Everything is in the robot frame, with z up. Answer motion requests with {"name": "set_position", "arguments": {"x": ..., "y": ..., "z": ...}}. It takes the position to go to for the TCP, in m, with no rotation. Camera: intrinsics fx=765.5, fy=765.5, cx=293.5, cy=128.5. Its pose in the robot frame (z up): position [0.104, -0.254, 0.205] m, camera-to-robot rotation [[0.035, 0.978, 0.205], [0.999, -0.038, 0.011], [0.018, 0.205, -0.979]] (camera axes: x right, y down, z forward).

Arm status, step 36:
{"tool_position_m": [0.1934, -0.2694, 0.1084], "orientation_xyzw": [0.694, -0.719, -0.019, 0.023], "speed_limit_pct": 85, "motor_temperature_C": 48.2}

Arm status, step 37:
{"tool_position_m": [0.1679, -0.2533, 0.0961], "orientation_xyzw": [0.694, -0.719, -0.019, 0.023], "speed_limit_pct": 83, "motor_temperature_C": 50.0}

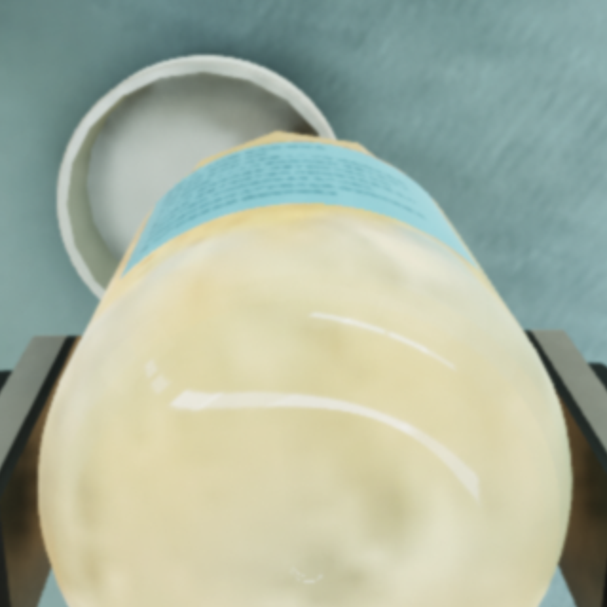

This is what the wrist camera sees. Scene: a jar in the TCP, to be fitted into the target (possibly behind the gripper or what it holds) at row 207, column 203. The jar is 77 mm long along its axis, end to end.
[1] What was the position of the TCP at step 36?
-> [0.1934, -0.2694, 0.1084]
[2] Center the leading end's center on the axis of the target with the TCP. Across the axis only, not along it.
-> {"name": "set_position", "arguments": {"x": 0.1592, "y": -0.2739, "z": 0.0961}}
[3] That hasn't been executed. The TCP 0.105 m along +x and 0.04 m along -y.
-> {"name": "set_position", "arguments": {"x": 0.2729, "y": -0.2933, "z": 0.0961}}
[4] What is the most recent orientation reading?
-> [0.694, -0.719, -0.019, 0.023]
